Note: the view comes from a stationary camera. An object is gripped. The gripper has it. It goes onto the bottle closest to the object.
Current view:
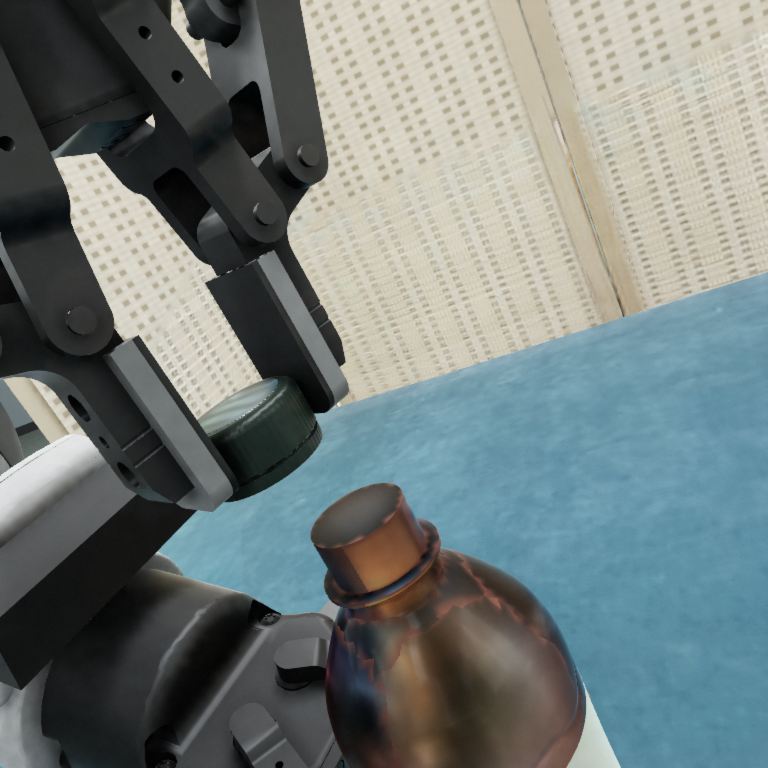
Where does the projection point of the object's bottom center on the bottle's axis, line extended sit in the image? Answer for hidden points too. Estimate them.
[312, 434]
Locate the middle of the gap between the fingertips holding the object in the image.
[250, 424]
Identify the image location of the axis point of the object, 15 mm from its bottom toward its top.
[235, 409]
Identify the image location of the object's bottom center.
[269, 463]
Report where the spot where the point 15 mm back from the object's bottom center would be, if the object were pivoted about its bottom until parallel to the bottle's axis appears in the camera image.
[237, 408]
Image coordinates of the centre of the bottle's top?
[356, 513]
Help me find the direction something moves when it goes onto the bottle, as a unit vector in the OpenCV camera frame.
[0.43, 0.85, 0.31]
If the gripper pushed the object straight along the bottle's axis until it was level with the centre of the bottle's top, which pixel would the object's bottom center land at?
[316, 543]
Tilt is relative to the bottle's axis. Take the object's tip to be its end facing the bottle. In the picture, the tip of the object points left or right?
right
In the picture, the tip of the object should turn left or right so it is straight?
left
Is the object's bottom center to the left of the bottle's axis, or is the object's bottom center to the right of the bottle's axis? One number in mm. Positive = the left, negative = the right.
11.8
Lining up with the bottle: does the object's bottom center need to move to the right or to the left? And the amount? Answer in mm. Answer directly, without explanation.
right, 11.8 mm
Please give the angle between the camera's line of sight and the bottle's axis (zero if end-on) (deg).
64 degrees
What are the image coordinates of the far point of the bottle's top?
[344, 495]
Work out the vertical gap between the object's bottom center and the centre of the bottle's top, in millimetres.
23.5 mm
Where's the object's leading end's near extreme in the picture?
[277, 483]
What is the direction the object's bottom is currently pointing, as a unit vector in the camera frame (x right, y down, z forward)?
[0.46, 0.83, 0.30]
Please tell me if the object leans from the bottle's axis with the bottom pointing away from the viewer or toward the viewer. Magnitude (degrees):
toward, 1 degree
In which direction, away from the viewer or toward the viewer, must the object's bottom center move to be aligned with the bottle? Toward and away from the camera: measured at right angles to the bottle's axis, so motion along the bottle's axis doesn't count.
away
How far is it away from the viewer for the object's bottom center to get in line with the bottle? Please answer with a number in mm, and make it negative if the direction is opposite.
2.5
